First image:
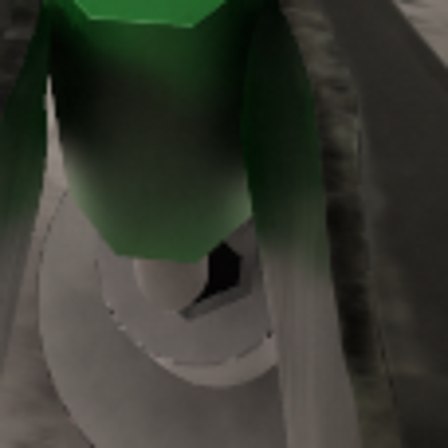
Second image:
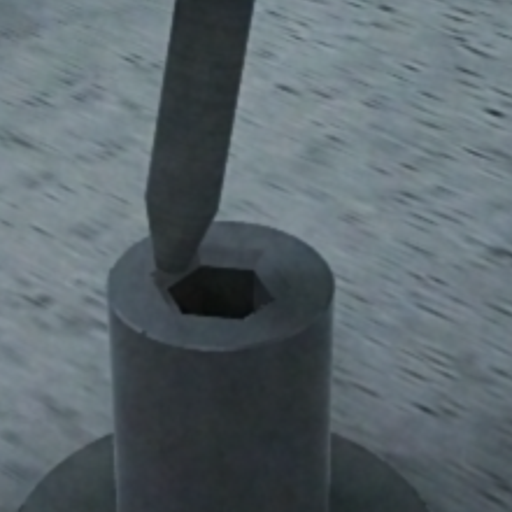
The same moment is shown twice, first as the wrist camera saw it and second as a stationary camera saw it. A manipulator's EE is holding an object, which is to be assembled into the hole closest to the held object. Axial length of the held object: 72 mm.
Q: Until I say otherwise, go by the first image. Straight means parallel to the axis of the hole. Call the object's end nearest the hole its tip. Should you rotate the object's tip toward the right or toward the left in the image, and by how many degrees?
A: Toward the right, 4°

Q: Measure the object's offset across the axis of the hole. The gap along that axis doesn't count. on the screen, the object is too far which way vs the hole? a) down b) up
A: a

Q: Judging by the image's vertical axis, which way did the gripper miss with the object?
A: Down

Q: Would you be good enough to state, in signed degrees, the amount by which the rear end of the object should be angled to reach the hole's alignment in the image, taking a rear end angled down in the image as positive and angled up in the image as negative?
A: +13°

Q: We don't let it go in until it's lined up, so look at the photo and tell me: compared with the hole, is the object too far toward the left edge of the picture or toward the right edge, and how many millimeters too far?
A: Toward the left edge, 2.4 mm

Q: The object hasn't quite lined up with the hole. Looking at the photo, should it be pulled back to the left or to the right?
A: It should be pulled back to the right.
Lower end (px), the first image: [173, 296]
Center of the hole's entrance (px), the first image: [199, 249]
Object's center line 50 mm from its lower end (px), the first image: [162, 67]
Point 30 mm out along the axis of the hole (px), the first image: [176, 201]
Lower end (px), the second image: [170, 268]
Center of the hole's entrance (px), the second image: [219, 281]
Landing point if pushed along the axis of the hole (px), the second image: [171, 298]
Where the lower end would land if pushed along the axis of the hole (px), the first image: [175, 300]

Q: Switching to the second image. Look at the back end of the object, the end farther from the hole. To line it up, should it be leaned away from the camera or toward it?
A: Toward it

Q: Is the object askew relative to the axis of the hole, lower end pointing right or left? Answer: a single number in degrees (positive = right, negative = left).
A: -10

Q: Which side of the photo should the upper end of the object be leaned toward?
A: The left.
